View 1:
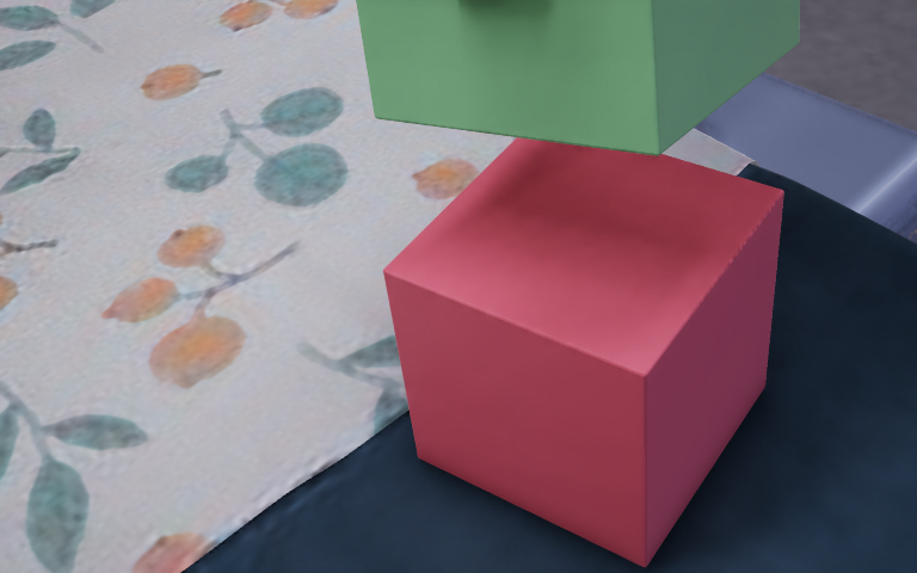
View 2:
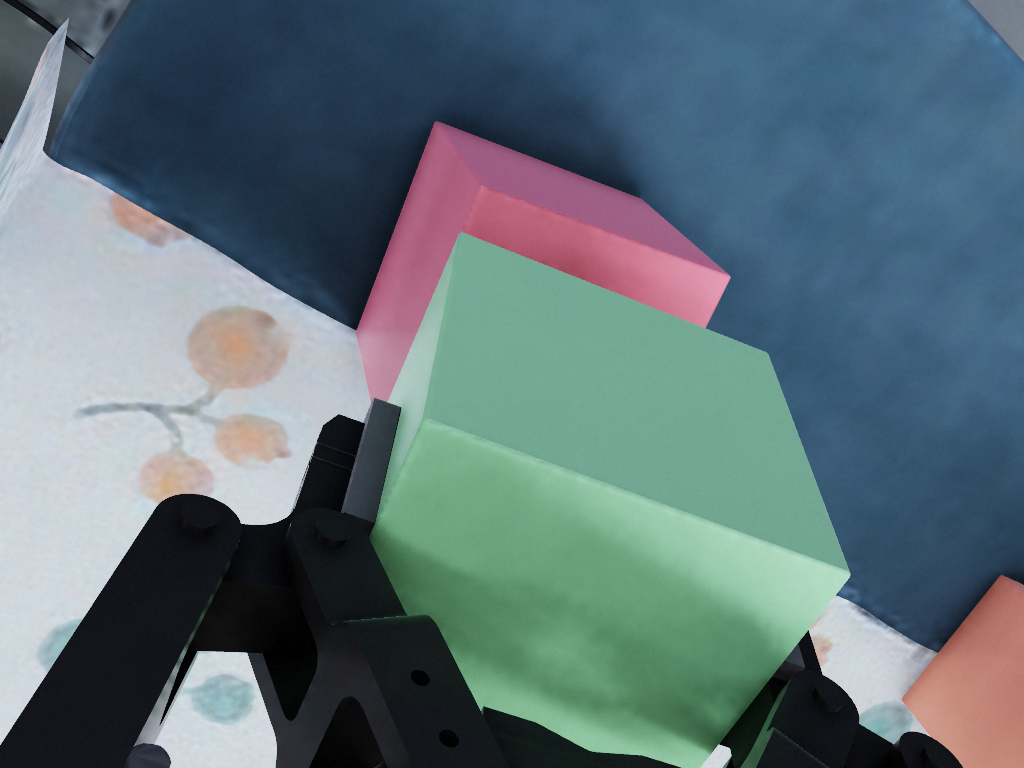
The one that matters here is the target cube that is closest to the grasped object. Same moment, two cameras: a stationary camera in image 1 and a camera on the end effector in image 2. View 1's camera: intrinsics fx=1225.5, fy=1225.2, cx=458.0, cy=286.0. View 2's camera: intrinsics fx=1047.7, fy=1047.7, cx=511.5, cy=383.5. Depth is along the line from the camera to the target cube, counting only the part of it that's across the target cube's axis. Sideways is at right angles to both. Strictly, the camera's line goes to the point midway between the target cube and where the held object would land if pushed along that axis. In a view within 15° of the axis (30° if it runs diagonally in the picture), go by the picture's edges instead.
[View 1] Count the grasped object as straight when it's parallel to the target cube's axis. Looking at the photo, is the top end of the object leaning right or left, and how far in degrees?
Left, 3°
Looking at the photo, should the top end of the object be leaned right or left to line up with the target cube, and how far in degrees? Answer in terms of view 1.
Right, 3°
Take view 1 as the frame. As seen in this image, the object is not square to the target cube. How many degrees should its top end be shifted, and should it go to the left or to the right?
3 degrees, to the right
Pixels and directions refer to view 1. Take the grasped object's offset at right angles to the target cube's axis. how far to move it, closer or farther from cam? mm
closer, 10.2 mm
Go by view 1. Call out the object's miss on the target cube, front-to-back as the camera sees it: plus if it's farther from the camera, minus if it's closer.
+10.2 mm
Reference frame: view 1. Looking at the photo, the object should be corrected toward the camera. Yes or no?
Yes
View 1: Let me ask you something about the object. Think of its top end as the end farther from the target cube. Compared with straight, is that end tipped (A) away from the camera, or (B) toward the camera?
A
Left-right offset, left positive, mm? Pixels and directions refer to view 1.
-2.4 mm
